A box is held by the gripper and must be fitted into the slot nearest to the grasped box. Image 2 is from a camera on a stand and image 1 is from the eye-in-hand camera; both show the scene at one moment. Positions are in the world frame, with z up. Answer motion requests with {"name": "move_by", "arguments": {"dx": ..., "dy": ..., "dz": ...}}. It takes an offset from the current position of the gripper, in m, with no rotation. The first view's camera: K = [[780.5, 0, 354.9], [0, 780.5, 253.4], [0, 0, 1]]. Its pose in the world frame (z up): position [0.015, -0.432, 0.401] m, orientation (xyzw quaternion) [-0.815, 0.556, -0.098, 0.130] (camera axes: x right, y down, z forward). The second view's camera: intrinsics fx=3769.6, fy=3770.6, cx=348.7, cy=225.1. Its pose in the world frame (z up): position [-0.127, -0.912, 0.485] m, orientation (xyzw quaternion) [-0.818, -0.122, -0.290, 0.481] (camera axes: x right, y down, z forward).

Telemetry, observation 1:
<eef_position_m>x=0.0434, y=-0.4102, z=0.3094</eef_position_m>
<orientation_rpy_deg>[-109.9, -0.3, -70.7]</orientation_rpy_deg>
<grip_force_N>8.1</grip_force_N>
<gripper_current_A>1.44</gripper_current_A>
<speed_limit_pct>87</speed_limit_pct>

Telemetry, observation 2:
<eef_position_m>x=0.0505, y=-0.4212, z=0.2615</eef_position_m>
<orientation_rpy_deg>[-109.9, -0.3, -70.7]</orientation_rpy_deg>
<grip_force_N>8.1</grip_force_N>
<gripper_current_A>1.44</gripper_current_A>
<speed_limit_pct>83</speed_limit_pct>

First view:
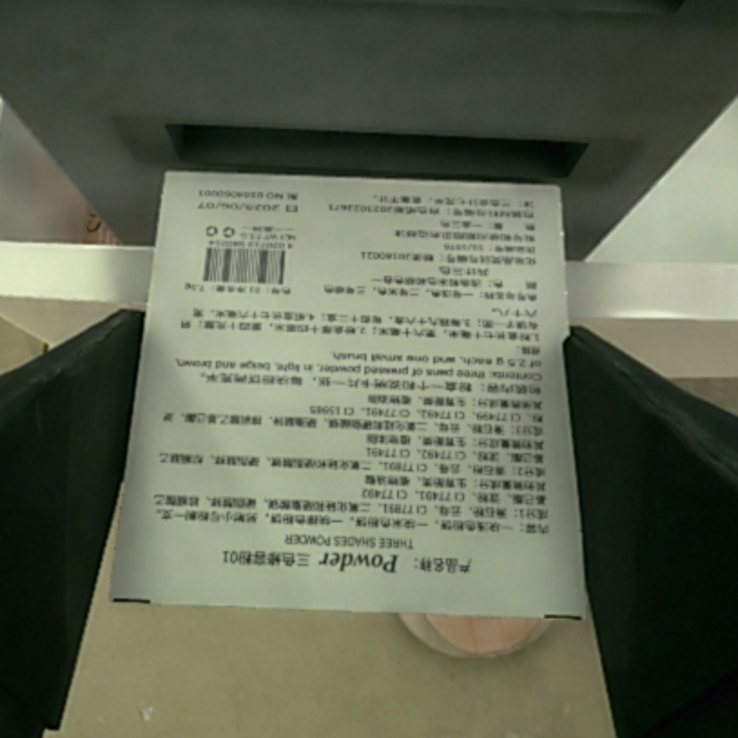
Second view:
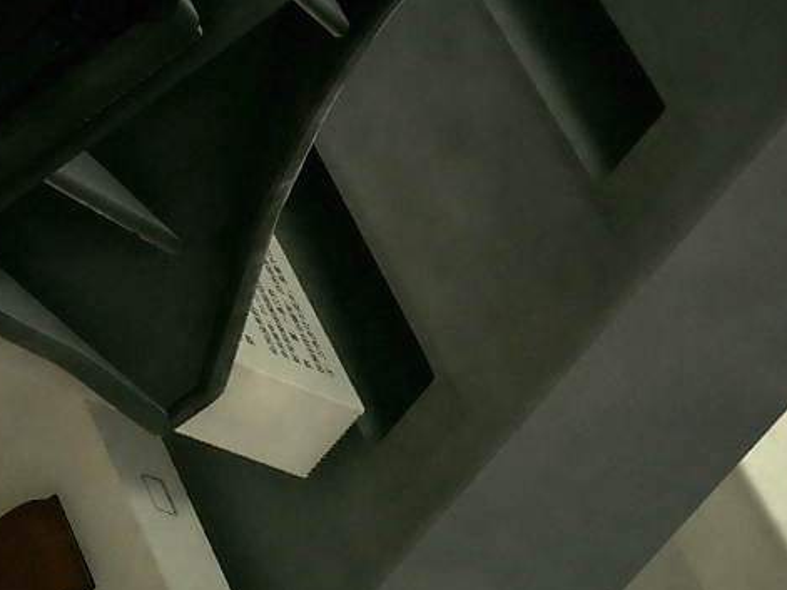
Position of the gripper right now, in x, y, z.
x=0.0505, y=-0.4212, z=0.2615

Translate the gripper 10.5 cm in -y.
{"name": "move_by", "arguments": {"dx": 0.0000, "dy": -0.1050, "dz": 0.0000}}

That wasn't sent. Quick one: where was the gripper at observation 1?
x=0.0434, y=-0.4102, z=0.3094
